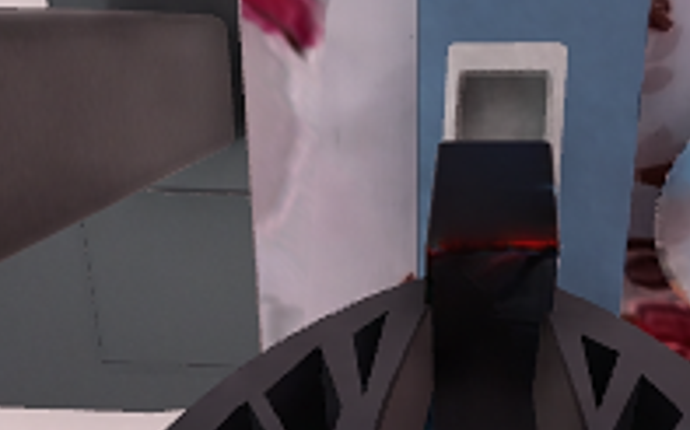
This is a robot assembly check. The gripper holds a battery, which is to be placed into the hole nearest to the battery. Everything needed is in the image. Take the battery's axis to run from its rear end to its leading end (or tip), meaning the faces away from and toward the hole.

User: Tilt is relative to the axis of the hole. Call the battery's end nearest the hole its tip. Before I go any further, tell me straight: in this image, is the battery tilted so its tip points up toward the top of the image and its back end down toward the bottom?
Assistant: Yes
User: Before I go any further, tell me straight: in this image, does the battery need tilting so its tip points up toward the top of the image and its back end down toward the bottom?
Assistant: No
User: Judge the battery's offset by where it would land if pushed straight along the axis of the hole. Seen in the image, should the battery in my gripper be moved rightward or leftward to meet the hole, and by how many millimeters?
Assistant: Rightward, 2.5 mm
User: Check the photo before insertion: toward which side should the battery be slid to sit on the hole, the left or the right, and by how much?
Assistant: The right, 2.5 mm
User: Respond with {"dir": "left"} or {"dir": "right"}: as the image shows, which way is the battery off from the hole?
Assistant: {"dir": "left"}
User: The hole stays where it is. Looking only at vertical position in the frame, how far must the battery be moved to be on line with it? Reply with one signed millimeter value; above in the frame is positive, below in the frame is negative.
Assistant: +4.2 mm
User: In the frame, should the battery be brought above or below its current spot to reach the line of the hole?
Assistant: Above
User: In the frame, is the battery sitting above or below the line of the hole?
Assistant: Below
